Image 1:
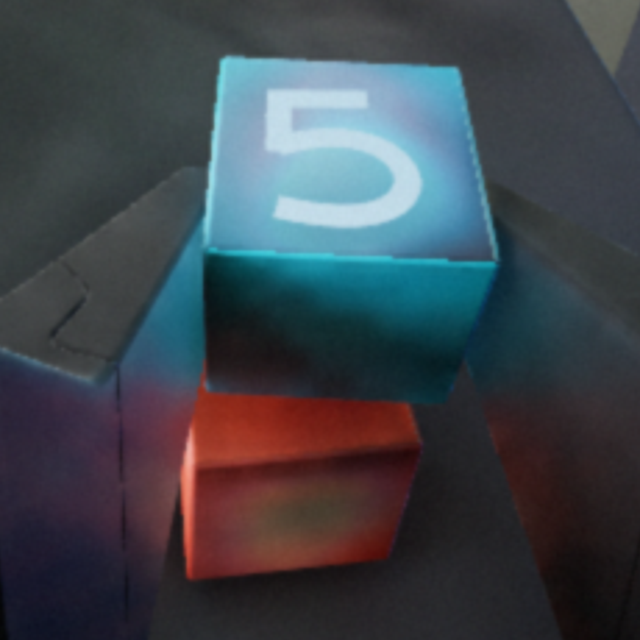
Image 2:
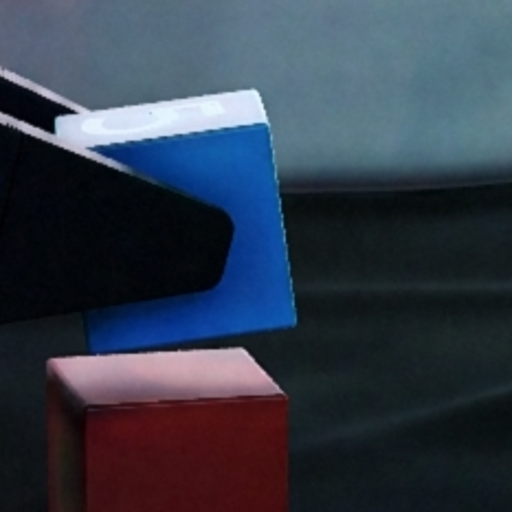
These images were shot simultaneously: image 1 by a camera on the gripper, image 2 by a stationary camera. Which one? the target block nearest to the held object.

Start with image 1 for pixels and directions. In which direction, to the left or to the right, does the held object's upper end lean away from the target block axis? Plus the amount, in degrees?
1° left
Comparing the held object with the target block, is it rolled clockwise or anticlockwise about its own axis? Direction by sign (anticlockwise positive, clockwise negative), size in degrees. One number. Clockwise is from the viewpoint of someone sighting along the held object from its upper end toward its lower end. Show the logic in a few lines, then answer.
Across its lower end, its midline runs from (213, 291) to (432, 301)
Matched to the target block, that would run from (213, 306) to (429, 286)
So it's rolled about 9° clockwise
Final answer: -9
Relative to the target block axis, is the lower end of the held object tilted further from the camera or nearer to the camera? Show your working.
If it were straight, the held object would be seen about 42° from end-on
It's seen about 34° from end-on
Its upper end leans 42 - 34 = 8° nearer to the camera, so its lower end points further from the camera
Final answer: further
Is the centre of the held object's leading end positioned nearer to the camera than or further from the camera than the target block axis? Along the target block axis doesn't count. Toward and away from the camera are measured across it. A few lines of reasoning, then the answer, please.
Image 1: lower end at (322, 296), target block at (291, 356)
Image 2: lower end at (188, 320), target block at (165, 375)
Let g be the gap along the axis, d the offset away from image 1's camera, and s the offset to the right in image 1
s ≈ 3.1 mm
In image 1 it looks 8.3 mm out along the axis: 0.61 g + 0.79 d - 0.02 s = 8.3
In image 2 it looks 7.9 mm out along the axis: 0.97 g - 0.03 d - 0.25 s = 7.9
Solving: g = 9.1 mm, d = 3.6 mm
Final answer: further
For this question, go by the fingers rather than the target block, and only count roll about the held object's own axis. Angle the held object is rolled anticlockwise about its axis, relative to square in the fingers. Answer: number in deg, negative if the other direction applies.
-2
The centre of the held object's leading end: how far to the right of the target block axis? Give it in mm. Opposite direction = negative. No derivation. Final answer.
3.1
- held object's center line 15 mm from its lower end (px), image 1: (333, 228)
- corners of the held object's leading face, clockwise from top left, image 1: (220, 205), (420, 214), (447, 407), (204, 395)
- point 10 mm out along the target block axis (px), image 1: (297, 308)
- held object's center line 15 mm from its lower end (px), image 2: (174, 220)
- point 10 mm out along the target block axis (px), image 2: (165, 308)
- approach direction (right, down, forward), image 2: [-0.02, 0.97, 0.26]
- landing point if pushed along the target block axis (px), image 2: (188, 381)
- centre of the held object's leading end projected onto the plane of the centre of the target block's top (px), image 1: (315, 338)
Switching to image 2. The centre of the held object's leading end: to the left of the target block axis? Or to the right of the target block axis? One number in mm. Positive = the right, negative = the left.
3.3
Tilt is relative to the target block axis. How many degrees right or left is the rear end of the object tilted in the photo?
8° left.
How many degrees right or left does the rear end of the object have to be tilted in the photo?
8° right.
